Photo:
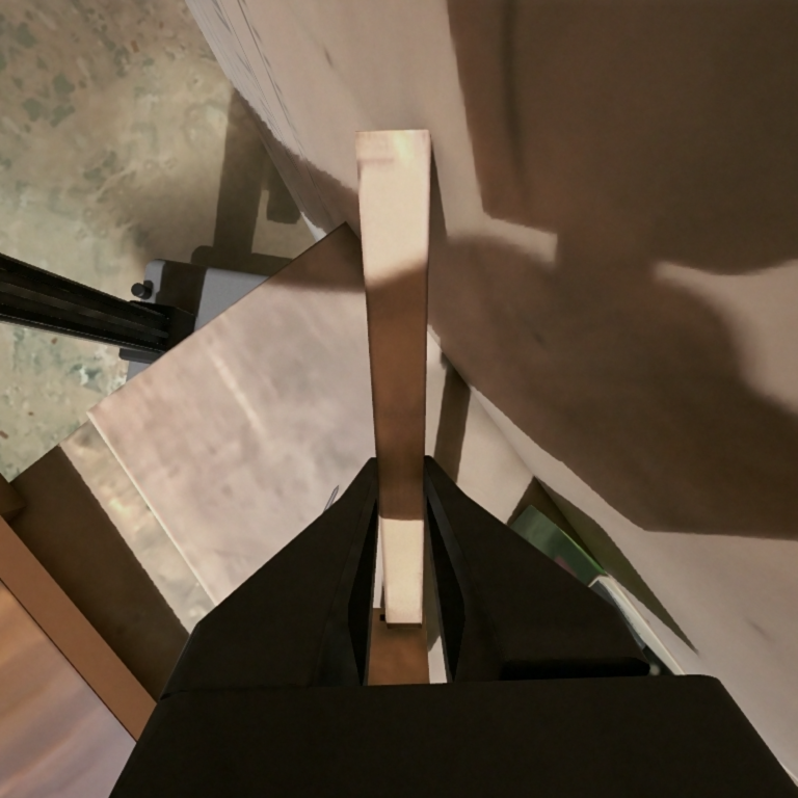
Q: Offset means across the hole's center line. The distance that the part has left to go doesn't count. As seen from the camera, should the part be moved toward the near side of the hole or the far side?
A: far

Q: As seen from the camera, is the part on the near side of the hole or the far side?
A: near

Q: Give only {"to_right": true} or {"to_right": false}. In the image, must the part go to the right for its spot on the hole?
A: {"to_right": false}

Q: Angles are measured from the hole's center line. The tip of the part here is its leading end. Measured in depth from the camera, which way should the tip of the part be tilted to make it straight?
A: Toward the camera

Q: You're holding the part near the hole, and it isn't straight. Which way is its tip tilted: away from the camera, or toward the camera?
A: away
